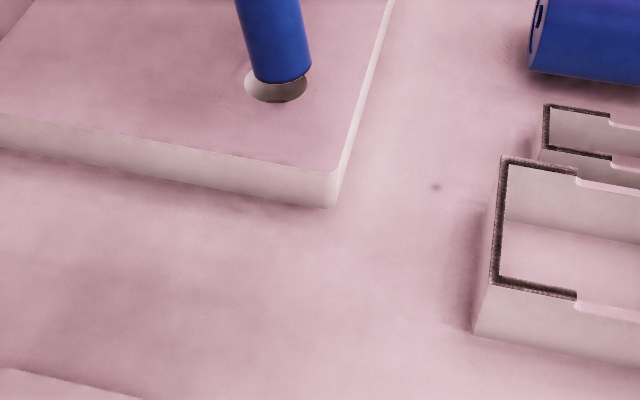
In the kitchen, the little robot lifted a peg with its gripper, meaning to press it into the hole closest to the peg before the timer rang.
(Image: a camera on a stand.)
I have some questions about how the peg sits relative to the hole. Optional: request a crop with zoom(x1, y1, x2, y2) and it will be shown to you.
zoom(190, 0, 390, 200)
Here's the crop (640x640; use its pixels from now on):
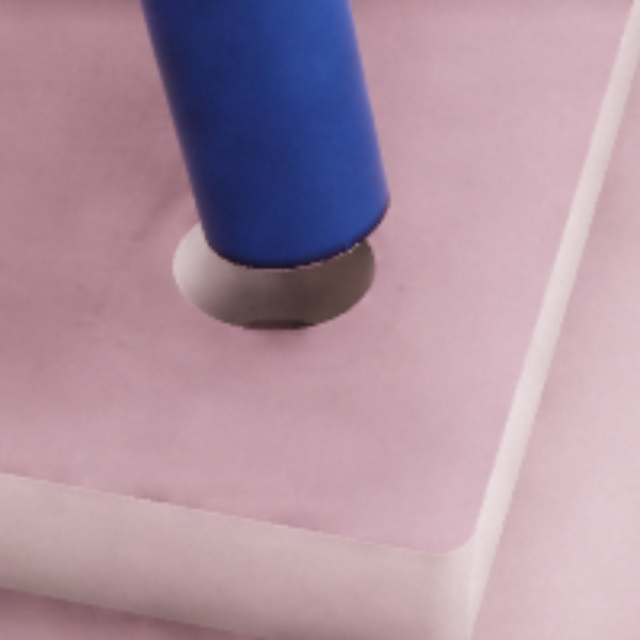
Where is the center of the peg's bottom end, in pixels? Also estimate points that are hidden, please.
[297, 215]
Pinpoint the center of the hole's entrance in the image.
[274, 263]
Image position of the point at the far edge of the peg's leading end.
[297, 161]
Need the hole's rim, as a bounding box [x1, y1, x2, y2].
[175, 201, 373, 329]
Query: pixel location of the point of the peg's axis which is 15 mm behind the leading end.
[259, 61]
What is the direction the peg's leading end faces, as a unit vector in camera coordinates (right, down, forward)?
[0.16, 0.70, 0.70]
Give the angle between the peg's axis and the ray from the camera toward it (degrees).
56°
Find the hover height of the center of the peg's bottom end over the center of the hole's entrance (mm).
7.7 mm
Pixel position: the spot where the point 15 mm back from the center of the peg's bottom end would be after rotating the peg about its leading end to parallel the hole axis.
[296, 64]
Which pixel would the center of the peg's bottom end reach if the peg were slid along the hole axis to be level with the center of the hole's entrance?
[297, 287]
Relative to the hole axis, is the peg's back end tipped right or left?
left
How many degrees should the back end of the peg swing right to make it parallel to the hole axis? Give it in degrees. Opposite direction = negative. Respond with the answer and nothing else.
11
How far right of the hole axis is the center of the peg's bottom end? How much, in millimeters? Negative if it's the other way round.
2.0
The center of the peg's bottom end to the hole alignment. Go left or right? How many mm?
left, 2.0 mm
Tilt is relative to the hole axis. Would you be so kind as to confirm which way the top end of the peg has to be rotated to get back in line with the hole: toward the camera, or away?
Toward
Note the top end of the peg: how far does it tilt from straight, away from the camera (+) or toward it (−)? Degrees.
4°
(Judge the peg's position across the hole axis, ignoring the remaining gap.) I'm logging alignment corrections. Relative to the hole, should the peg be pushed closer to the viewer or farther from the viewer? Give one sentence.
It should be pushed farther from the viewer.
